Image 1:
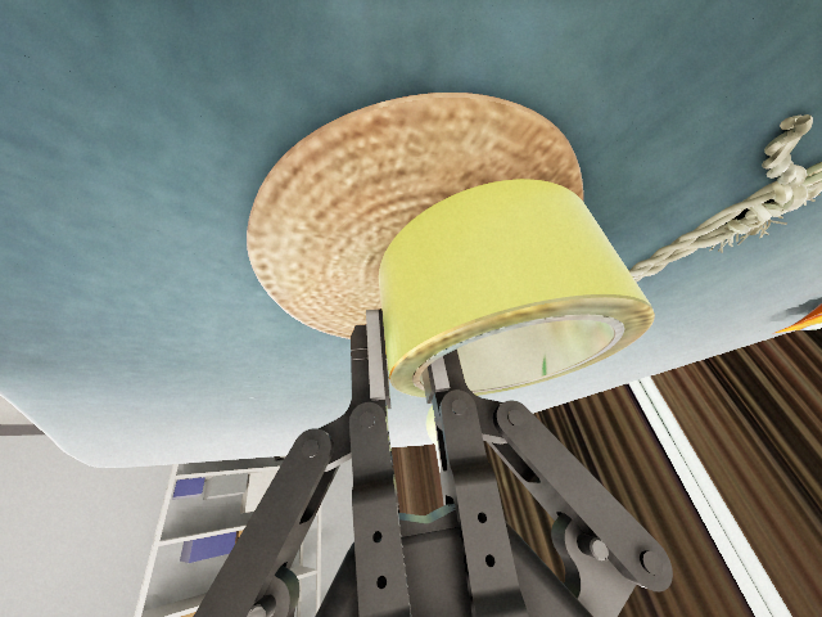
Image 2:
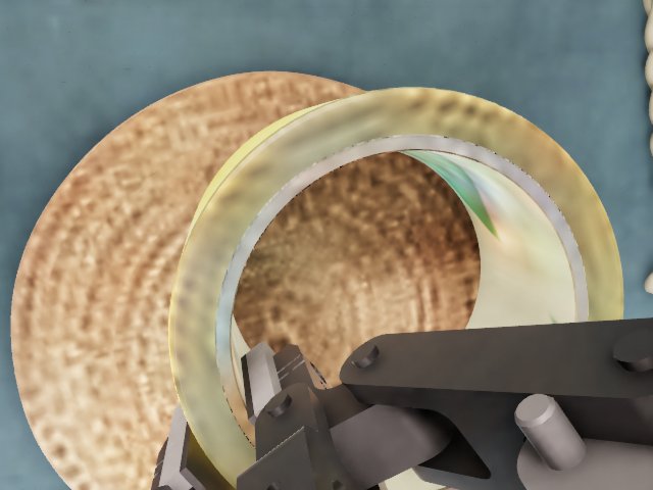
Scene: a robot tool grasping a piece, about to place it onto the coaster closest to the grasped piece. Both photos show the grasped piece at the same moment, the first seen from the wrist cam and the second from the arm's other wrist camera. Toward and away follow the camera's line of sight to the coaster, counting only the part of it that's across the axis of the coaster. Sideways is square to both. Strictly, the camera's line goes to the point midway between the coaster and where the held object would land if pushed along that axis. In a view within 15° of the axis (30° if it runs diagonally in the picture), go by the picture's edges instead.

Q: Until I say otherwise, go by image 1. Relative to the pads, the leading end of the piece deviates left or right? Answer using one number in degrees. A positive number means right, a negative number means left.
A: 0

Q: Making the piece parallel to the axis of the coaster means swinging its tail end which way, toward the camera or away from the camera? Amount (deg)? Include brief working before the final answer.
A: If it were straight, the piece would be seen about 55° from end-on
It's seen about 56° from end-on
Its tail end leans 56 - 55 = 1° away from the camera, so its leading end points toward the camera
So: 1 deg toward

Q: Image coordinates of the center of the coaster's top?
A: [423, 275]

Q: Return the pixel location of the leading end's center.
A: [479, 269]

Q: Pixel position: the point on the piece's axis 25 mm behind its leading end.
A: [493, 312]

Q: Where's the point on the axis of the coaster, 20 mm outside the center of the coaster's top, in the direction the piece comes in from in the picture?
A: [430, 308]

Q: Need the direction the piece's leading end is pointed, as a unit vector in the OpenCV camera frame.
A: [-0.14, -0.86, 0.50]

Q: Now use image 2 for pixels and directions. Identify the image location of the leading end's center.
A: [358, 277]

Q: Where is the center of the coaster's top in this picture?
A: [291, 341]

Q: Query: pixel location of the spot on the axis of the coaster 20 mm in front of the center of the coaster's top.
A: [298, 365]

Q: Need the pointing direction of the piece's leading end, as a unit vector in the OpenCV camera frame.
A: [-0.17, -0.18, 0.97]

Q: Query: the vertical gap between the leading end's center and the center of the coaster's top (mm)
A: 2.8

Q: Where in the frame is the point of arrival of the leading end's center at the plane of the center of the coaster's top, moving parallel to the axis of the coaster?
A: [356, 275]

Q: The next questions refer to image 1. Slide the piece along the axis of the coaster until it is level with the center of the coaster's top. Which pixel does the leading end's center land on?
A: [477, 264]
